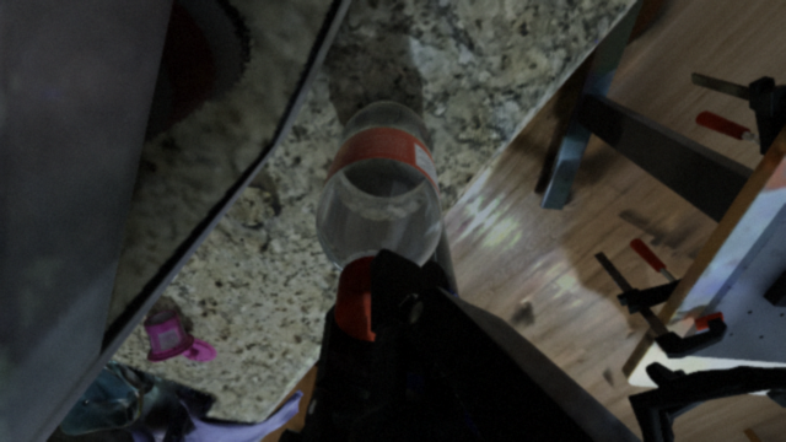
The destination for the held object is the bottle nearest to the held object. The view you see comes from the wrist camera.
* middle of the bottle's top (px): [373, 283]
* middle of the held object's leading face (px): [373, 282]
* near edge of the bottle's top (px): [376, 253]
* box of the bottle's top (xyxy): [335, 253, 411, 310]
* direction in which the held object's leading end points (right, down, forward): [-0.01, -0.55, 0.84]
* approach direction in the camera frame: [0.02, -0.53, 0.85]
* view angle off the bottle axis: 42°
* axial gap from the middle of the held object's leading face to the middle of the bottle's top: 2.2 mm
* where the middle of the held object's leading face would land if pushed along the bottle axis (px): [374, 279]
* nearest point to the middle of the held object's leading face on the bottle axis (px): [373, 286]
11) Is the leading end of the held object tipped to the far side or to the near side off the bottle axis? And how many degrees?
near side, 1°
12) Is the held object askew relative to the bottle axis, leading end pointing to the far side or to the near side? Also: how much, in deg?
near side, 1°
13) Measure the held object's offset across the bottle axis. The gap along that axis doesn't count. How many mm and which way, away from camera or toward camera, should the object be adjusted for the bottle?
2.1 mm away from the camera.
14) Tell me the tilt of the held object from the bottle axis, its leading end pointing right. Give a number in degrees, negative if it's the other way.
-2
